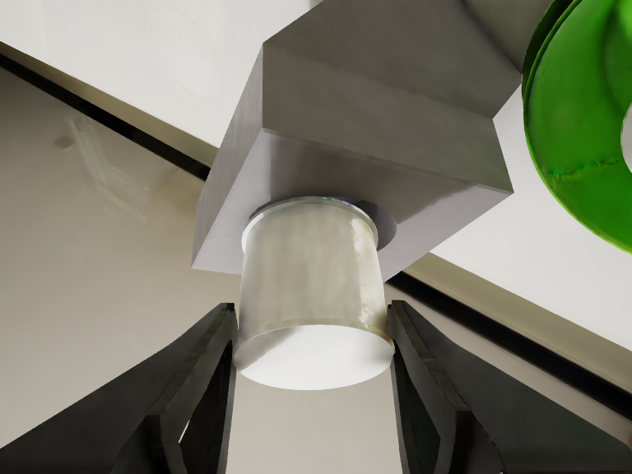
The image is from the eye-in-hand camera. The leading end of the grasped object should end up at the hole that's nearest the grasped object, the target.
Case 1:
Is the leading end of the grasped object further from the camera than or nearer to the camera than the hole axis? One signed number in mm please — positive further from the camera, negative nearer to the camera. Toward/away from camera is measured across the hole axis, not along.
-4.4
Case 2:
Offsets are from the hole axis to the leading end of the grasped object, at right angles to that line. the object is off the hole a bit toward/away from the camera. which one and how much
toward, 4.4 mm
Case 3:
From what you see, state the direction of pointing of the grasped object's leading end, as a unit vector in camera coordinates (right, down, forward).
[-0.03, -0.79, 0.62]
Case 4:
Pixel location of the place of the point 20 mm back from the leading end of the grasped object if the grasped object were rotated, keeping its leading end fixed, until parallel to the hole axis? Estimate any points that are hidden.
(312, 293)
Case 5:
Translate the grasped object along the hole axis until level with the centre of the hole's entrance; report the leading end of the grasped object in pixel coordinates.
(309, 230)
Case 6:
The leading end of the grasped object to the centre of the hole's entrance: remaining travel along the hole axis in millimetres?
4.4 mm
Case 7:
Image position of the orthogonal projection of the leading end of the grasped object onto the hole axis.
(326, 245)
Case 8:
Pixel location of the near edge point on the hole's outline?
(324, 196)
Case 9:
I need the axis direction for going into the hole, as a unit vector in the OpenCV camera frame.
[-0.05, -0.88, 0.47]
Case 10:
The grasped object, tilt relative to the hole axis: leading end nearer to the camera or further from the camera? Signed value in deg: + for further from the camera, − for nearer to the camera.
+10.0
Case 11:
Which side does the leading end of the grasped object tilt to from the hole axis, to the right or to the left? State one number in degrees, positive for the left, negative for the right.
-0.4
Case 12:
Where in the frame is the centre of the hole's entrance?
(325, 235)
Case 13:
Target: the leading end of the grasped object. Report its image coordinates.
(310, 241)
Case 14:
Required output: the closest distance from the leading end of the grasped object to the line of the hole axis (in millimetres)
7.3
